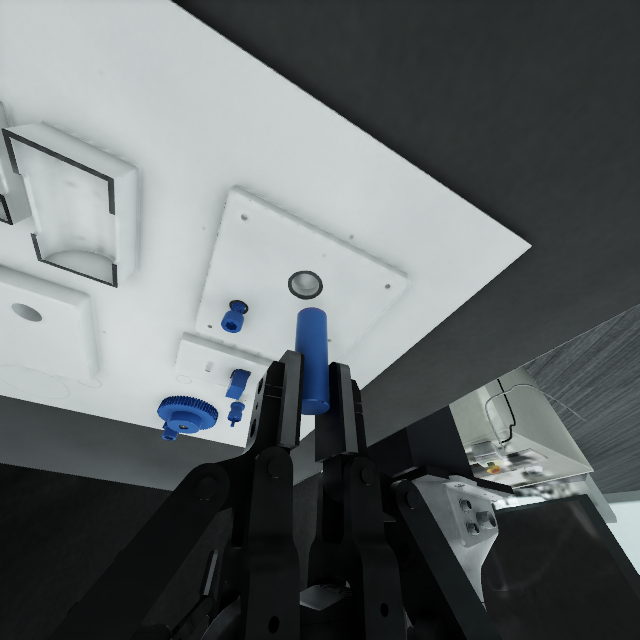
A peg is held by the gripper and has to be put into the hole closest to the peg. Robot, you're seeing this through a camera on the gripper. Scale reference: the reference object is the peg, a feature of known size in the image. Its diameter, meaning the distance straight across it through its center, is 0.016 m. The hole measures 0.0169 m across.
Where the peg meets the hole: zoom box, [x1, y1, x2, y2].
[220, 250, 410, 440]
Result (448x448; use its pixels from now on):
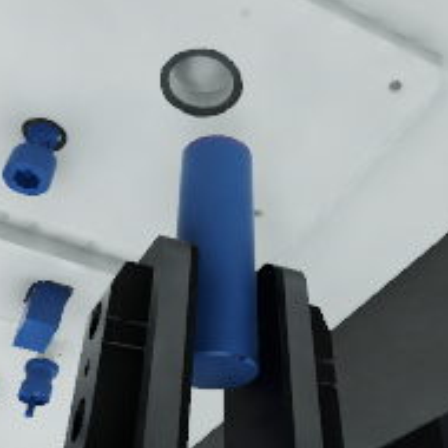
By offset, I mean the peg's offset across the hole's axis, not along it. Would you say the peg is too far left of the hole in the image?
No
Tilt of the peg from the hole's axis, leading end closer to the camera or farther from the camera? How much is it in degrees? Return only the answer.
Closer, 5.4°
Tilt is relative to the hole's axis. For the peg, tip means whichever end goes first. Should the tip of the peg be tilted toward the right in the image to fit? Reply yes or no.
yes
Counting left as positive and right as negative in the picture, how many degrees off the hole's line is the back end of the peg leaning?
-2.7°
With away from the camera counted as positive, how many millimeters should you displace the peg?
2.0 mm
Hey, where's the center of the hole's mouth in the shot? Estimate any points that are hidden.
(201, 83)
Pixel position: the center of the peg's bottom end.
(217, 157)
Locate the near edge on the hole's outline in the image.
(203, 56)
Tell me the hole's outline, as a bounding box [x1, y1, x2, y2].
[168, 56, 233, 109]
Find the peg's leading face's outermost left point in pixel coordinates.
(181, 155)
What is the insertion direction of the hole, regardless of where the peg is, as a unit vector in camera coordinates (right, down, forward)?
[0.03, -0.69, 0.73]
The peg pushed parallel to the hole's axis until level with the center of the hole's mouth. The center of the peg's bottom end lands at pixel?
(223, 79)
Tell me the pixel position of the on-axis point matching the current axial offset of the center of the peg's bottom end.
(191, 161)
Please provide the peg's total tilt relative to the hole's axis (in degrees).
6.1°
